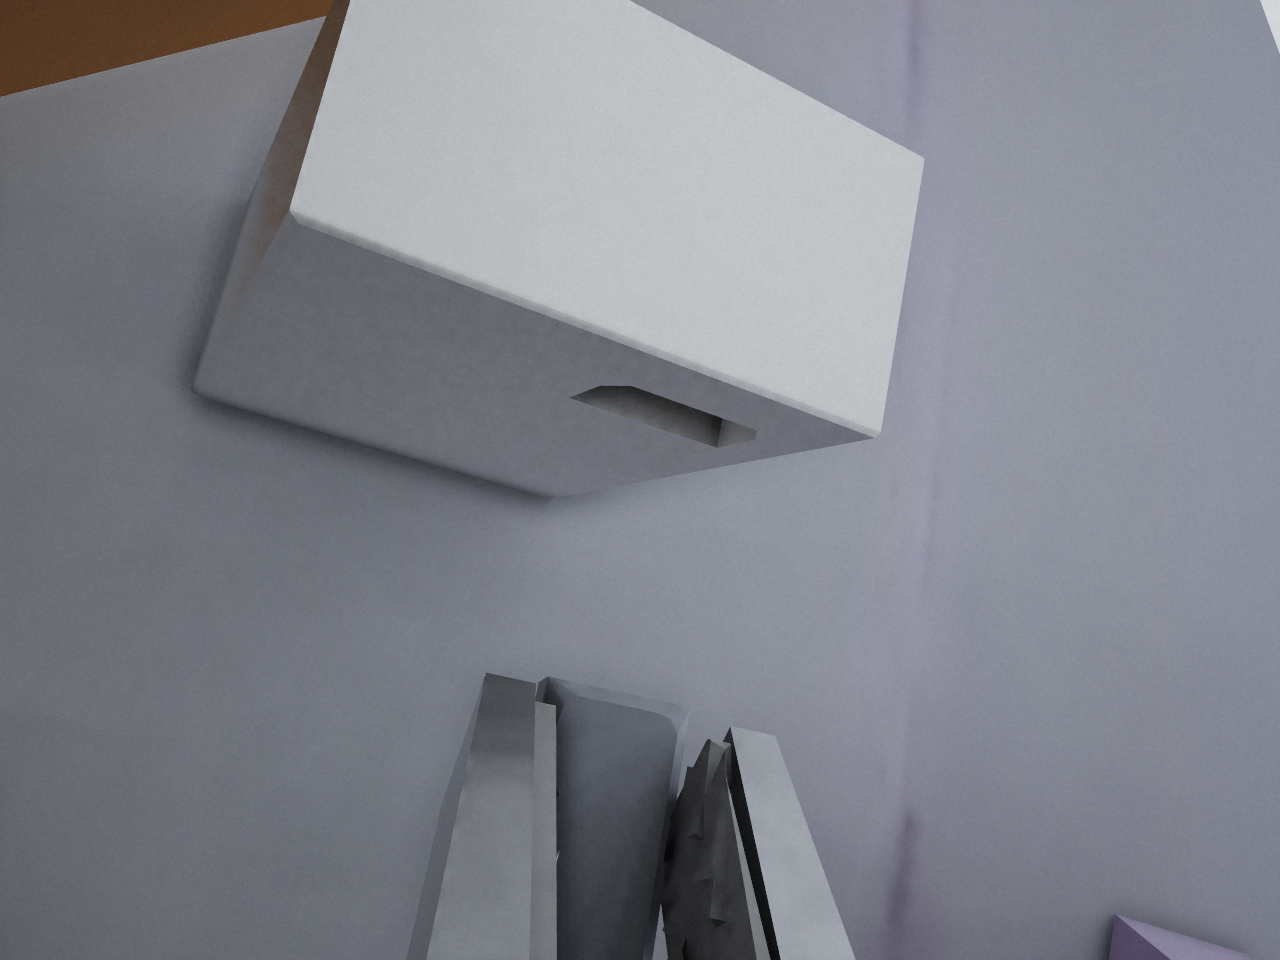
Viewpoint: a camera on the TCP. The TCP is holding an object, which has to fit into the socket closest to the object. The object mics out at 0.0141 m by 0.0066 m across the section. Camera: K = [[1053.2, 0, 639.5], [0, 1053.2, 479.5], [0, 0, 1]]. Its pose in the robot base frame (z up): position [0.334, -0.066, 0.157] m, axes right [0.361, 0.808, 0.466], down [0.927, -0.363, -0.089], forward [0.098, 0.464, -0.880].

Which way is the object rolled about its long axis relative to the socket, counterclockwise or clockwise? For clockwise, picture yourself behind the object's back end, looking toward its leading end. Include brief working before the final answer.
Across its leading end, its midline runs from [544, 678] to [686, 708]
Matched to the socket, that would run from [550, 676] to [678, 709]
So it's rolled about 14° counterclockwise
Final answer: Counterclockwise
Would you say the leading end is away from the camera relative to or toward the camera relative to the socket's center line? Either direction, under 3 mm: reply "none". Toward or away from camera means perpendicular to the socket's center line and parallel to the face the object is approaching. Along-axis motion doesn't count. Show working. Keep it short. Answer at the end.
Leading end at [616, 693], socket at [669, 416]
Gap along the axis ≈ 27.2 mm
Pushed straight in, it lands at [671, 421]
Its miss has a component of 4.5 px away from the camera
Scale that way ≈ 2.64 px/mm
Offset = 4.5 / 2.64 = 1.7 mm
Final answer: none
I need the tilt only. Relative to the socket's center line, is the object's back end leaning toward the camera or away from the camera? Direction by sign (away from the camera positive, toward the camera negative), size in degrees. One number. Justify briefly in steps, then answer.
If it were straight, the object would be seen about 90° from end-on
It's seen about 82° from end-on
Its back end leans 90 - 82 = 8° toward the camera, so its leading end points away from the camera
Final answer: -8
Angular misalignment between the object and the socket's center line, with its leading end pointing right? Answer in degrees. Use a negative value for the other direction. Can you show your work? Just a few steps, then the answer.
Leading end at [616, 693]
20 mm back along its center line: [576, 918]
If it were straight, that would be at [572, 912]
The difference has a component of 5.6 px right
At about 11.13 px/mm, that's 5.6 / 11.13 = 0.5 mm
Its back end leans asin(0.5 / 20) = 1° that way, so its leading end points left
Final answer: -1
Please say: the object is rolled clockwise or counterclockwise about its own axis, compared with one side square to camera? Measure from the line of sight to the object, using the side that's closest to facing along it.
Clockwise
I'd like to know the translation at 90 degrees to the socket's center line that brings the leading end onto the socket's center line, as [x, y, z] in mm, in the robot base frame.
[-0.6, -0.8, 1.4]
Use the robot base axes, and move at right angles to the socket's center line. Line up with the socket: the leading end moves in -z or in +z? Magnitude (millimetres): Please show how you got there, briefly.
Move right ≈ -0.3 mm, along [0.54, 0.71, 0.45]
Move away from the camera ≈ -1.7 mm, along [0.27, 0.36, -0.89]
z: -0.3 × 0.45 + -1.7 × -0.89 = 1.4 mm
Final answer: +z, 1.4 mm
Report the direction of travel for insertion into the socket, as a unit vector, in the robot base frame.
[-0.80, 0.60, 0.00]
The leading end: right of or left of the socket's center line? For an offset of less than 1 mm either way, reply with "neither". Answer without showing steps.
neither
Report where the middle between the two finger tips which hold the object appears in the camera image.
[607, 779]
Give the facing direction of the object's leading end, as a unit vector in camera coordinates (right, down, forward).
[0.17, -0.93, 0.34]
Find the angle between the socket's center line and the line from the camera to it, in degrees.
75°
